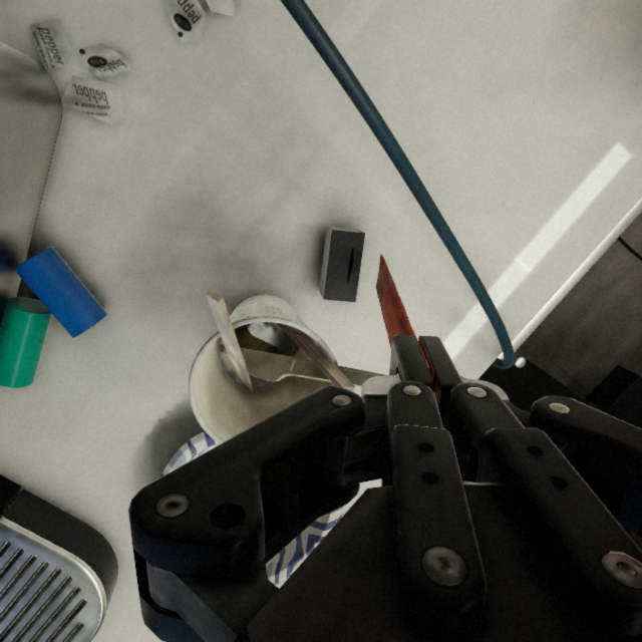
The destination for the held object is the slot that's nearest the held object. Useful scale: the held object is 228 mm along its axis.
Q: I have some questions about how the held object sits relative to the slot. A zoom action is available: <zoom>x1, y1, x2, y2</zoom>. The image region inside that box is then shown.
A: <zoom>330, 180, 480, 330</zoom>
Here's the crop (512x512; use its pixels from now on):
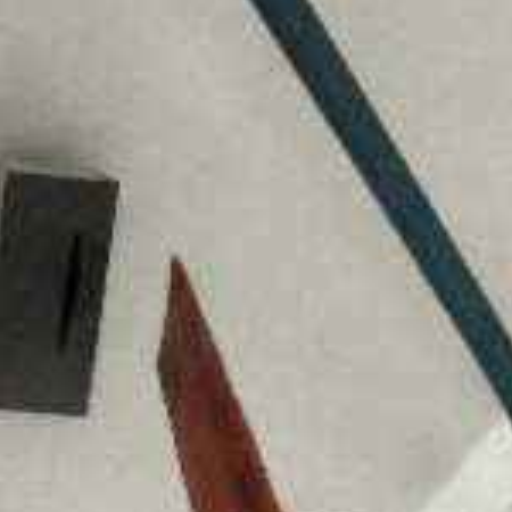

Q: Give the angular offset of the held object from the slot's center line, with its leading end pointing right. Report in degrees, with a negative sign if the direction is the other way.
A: 10

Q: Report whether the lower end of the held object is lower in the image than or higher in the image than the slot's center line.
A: Lower

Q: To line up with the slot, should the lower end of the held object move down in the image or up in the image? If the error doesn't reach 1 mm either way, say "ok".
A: Up

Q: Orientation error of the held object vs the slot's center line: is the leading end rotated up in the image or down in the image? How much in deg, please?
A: 1 degree down
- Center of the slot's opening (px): (70, 294)
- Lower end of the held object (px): (165, 310)
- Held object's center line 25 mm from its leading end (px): (172, 332)
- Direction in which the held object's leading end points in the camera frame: [0.06, -0.27, 0.96]
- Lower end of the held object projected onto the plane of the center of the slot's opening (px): (162, 307)
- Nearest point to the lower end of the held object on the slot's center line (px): (73, 297)
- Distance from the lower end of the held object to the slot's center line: 20.5 mm
